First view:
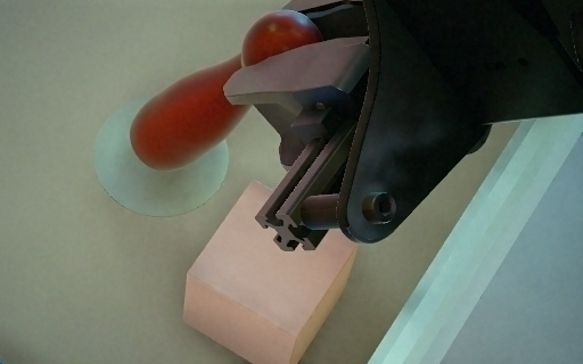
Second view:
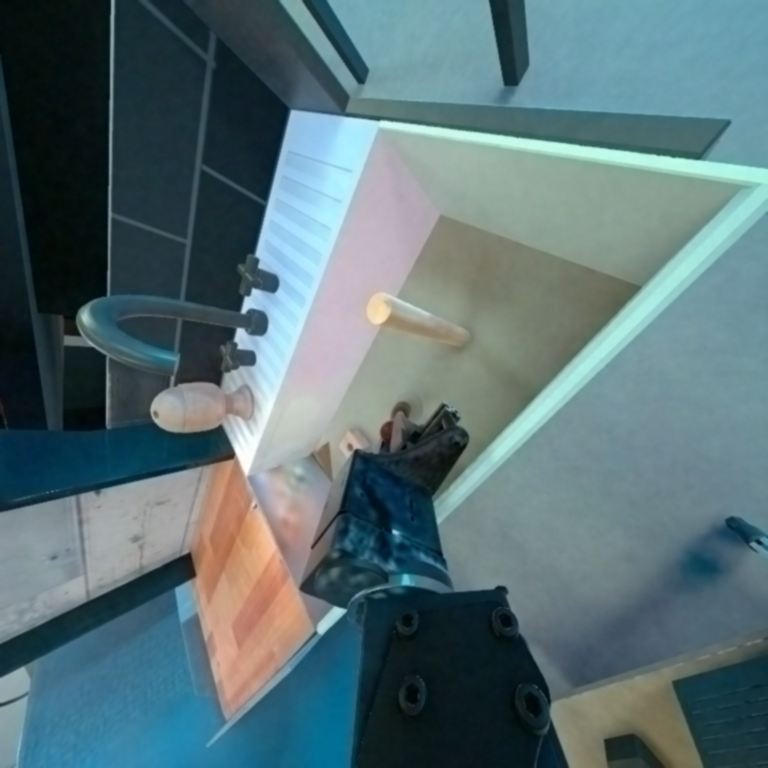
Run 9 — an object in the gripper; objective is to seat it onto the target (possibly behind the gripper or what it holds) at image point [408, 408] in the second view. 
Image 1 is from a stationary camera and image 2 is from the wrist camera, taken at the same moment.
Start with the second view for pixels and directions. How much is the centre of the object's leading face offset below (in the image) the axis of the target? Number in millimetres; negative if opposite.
-0.3
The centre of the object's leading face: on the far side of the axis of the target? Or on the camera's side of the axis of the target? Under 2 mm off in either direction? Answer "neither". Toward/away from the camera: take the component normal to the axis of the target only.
neither
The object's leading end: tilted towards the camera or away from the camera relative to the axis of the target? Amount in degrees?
21° away
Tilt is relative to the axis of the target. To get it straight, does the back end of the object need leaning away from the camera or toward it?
Away from the camera
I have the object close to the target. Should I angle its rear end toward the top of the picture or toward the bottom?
Top
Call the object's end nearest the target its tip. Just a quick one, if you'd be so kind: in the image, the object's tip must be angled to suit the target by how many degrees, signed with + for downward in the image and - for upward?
+14°
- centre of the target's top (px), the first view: (161, 154)
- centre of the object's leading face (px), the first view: (159, 139)
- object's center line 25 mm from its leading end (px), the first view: (205, 107)
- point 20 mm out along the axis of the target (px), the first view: (163, 117)
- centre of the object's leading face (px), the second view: (403, 408)
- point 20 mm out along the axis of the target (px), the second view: (397, 410)
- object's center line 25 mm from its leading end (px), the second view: (399, 416)
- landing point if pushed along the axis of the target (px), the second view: (407, 407)
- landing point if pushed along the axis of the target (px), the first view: (159, 154)
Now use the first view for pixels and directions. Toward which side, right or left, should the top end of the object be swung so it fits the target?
left
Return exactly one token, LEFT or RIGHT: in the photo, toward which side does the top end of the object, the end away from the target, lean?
RIGHT
